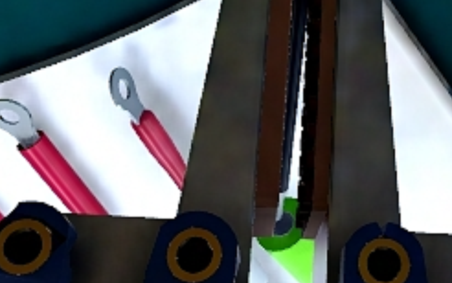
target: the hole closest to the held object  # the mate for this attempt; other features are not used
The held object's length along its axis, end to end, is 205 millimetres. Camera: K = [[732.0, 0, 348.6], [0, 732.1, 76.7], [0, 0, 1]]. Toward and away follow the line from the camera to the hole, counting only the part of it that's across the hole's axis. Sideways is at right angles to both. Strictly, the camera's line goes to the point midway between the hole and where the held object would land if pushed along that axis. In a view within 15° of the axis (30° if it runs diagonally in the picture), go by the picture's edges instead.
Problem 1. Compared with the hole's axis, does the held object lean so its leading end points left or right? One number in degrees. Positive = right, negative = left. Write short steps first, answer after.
Leading end at (276, 216)
50 mm back along its center line: (294, 35)
If it were straight, that would be at (161, 93)
The difference has a component of 138.1 px right
At about 5.62 px/mm, that's 138.1 / 5.62 = 24.6 mm
Its rear end leans asin(24.6 / 50) = 29° that way, so its leading end points left
Final answer: -29
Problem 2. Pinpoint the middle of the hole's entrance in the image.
(281, 223)
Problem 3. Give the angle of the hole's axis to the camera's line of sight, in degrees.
35
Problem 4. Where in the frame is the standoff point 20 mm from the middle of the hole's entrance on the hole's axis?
(243, 182)
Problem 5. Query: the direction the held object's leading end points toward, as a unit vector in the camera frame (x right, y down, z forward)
[-0.13, 0.78, 0.61]
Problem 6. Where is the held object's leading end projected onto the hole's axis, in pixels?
(275, 217)
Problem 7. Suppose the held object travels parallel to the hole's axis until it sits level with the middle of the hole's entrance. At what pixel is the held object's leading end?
(281, 222)
